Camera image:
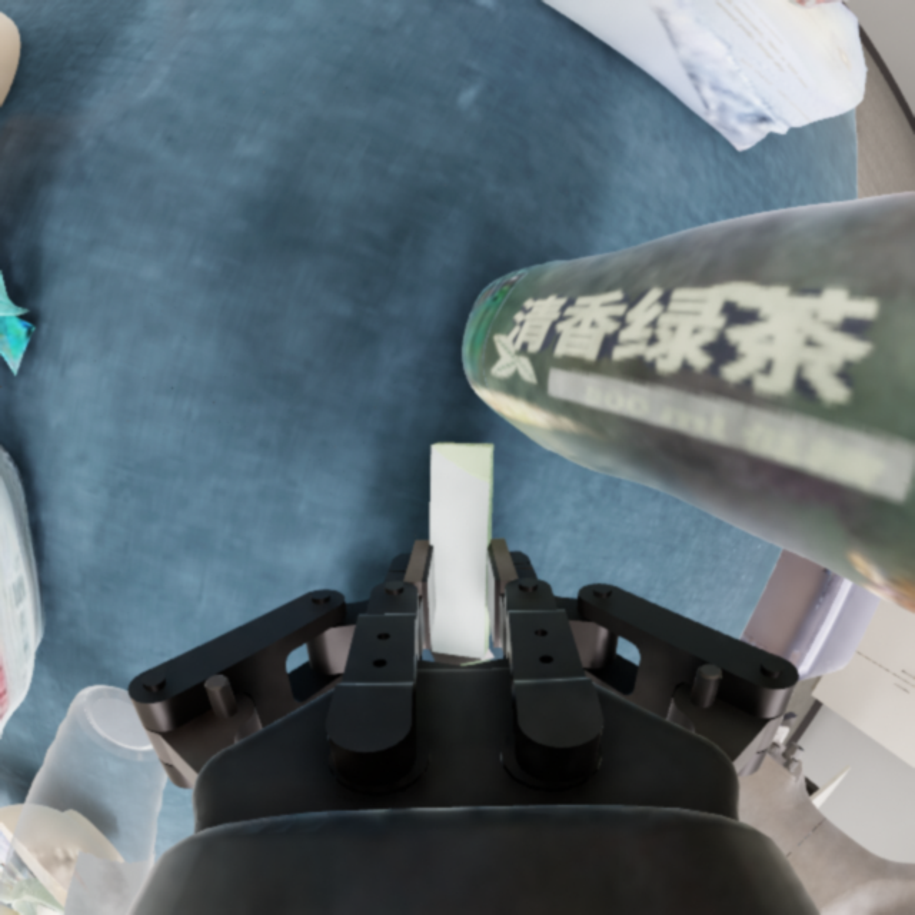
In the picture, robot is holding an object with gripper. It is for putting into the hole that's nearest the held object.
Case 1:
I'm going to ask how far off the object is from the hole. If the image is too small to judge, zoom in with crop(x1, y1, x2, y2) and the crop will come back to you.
crop(290, 430, 580, 720)
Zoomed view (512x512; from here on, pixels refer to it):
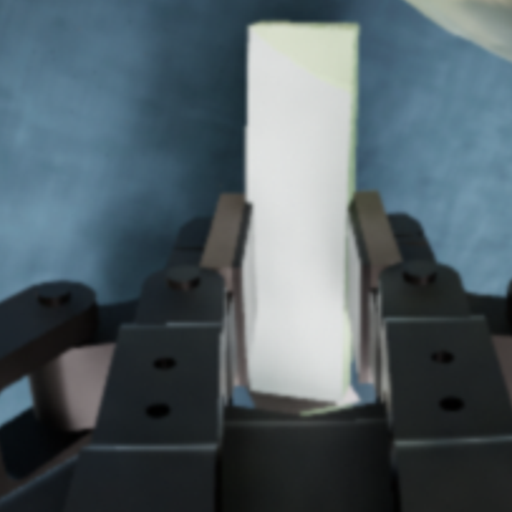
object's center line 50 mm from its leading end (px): (304, 156)

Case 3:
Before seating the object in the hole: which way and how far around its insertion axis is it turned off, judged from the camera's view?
clockwise 32°

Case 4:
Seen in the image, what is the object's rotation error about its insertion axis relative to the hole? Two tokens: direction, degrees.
clockwise 32
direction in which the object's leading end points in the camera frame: [-0.01, 0.99, 0.12]
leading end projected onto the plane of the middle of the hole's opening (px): (300, 399)

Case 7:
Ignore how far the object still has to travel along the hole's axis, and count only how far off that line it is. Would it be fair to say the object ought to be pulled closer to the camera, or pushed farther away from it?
pushed

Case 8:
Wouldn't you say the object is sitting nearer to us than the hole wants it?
Yes

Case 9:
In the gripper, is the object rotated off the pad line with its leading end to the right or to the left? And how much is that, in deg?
left, 2°
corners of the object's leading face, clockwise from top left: (263, 370), (351, 382), (341, 405), (249, 391)

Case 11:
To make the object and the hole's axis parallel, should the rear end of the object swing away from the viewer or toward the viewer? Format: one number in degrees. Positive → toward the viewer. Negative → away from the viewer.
7

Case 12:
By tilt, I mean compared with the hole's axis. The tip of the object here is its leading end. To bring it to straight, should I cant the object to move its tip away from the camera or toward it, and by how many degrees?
Tip away from the camera, 7°

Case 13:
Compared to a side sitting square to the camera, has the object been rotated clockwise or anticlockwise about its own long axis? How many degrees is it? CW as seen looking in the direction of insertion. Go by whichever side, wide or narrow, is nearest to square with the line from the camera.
clockwise, 14°
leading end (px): (301, 387)
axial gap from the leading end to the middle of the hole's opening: 3 mm
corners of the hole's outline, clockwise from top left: (244, 384), (340, 368), (360, 400), (259, 419)

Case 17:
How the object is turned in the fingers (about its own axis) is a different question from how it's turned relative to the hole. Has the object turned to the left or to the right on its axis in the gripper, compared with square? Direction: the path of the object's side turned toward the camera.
left

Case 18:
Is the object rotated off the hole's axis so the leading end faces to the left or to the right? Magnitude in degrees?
0°
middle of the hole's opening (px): (301, 393)
